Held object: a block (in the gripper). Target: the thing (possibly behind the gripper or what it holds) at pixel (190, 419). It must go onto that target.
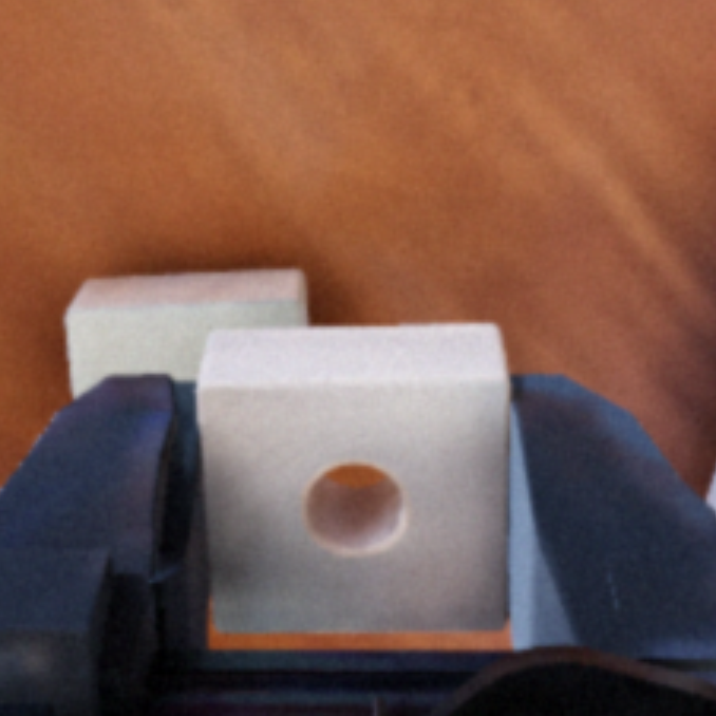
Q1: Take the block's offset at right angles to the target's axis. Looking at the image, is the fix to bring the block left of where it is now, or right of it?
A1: The fix is to bring it left.
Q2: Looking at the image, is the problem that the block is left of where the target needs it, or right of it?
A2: It's right of it.
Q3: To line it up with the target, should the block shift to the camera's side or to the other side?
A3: the other side
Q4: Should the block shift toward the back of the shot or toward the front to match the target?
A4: Toward the back
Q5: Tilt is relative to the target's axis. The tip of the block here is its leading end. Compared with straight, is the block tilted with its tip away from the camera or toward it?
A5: It's tilted with its tip toward the camera.
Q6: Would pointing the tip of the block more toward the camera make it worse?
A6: Yes
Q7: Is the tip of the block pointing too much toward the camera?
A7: Yes
